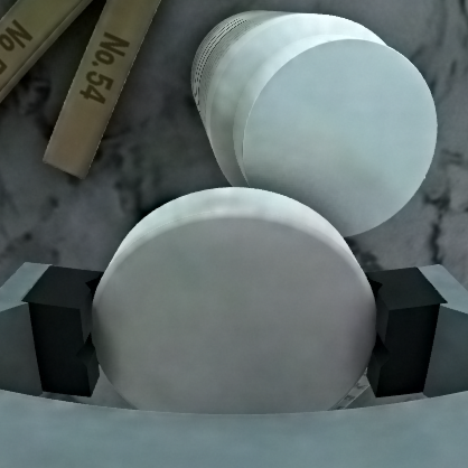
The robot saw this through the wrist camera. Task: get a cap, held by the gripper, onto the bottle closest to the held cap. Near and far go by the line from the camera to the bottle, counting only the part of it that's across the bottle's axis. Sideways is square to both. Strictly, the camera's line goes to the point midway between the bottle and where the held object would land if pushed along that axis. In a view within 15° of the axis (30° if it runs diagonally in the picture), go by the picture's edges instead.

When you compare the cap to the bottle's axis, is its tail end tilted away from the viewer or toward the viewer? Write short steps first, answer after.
Leading end at (233, 306)
10 mm back along its center line: (234, 334)
If it were straight, that would be at (242, 338)
The difference has a component of 6.7 px toward the viewer
At about 4.75 px/mm, that's 6.7 / 4.75 = 1.4 mm
Its tail end leans asin(1.4 / 10) = 8° that way, so its leading end points away from the viewer
Answer: Toward
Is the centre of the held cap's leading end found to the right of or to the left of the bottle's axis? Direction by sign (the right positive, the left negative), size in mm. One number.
-34.0
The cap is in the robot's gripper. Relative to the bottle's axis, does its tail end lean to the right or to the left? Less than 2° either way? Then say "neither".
Left
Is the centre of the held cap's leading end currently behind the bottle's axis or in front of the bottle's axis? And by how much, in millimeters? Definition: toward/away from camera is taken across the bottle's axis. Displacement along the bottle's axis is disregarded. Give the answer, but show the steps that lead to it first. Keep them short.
Leading end at (233, 306), bottle at (346, 143)
Gap along the axis ≈ 10.2 mm
Pushed straight on, it lands at (226, 279)
Its miss has a component of 54.3 px away from the viewer
Scale that way ≈ 4.48 px/mm
Offset = 54.3 / 4.48 = 12.1 mm
Answer: Behind, 12.1 mm
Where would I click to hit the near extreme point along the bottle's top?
(297, 52)
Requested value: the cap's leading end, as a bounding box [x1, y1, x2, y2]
[107, 187, 361, 400]
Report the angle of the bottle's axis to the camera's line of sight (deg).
26°
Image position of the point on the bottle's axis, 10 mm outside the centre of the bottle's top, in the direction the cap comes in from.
(366, 158)
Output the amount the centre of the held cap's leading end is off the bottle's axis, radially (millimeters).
36.1 mm
